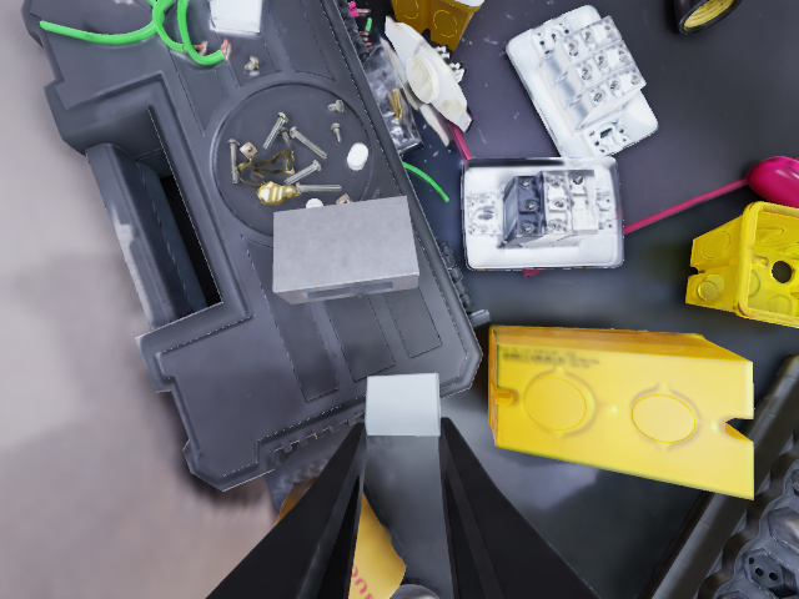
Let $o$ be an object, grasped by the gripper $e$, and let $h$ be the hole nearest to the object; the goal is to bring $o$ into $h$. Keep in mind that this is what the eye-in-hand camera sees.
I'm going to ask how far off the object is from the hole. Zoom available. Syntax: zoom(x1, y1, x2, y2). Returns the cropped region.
zoom(200, 140, 510, 450)
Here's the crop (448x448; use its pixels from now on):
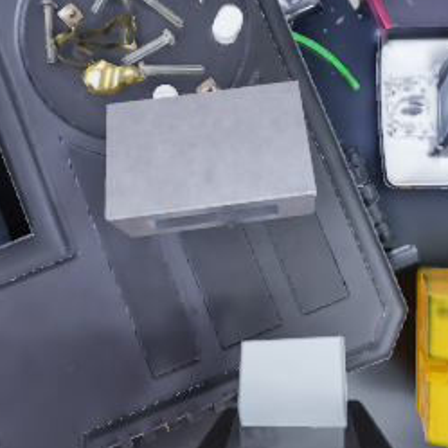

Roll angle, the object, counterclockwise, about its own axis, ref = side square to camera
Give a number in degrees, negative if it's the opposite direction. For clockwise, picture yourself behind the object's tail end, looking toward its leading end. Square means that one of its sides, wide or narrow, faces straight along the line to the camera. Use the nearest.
17

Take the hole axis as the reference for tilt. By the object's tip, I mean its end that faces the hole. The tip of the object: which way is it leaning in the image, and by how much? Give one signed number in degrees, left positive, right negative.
-8°

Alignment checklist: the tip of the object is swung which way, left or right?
right

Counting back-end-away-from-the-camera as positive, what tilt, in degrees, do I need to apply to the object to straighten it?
8 degrees

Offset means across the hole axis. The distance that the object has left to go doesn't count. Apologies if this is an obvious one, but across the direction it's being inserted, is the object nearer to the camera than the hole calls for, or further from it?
further

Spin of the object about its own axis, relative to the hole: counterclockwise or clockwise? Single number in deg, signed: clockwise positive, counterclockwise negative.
-16

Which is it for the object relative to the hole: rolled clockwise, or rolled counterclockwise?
counterclockwise
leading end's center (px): [291, 339]
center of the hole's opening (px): [214, 217]
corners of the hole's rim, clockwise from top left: [145, 221], [277, 204], [278, 213], [155, 229]
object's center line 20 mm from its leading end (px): [291, 424]
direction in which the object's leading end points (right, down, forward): [0.01, -0.90, 0.44]
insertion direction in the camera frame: [-0.13, -0.94, 0.30]
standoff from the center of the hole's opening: 31 mm
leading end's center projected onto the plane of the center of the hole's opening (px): [277, 229]
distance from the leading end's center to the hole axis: 22 mm
